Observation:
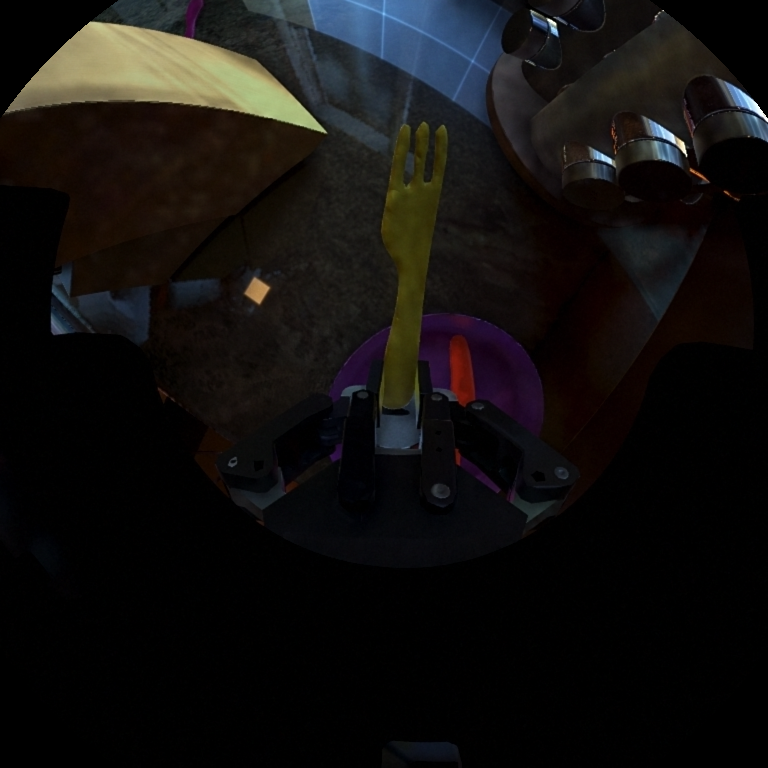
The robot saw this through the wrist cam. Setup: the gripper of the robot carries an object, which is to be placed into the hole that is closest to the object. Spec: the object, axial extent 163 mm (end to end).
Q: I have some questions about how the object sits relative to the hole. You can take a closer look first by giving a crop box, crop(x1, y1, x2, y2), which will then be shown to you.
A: crop(330, 290, 460, 420)
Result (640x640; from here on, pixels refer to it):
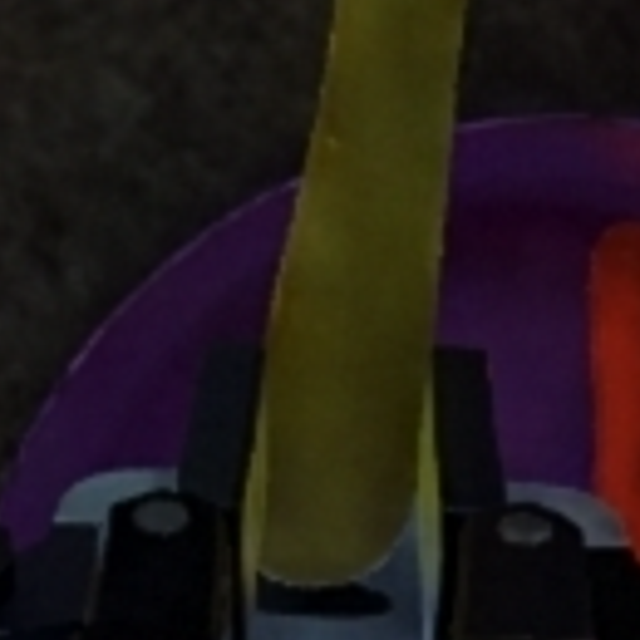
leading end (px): (314, 582)
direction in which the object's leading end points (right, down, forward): [-0.05, 0.71, 0.71]
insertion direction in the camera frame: [-0.16, 0.69, 0.70]
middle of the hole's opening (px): (305, 598)
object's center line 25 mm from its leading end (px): (329, 446)
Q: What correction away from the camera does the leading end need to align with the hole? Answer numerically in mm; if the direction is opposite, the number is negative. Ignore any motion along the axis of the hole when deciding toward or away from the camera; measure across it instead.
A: 0
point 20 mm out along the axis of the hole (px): (333, 496)
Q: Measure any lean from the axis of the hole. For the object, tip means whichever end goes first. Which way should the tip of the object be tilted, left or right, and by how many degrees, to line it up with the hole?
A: Left, 6 degrees
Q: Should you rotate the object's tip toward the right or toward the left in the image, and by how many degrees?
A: Toward the left, 6°
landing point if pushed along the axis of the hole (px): (310, 596)
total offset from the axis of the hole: 1 mm
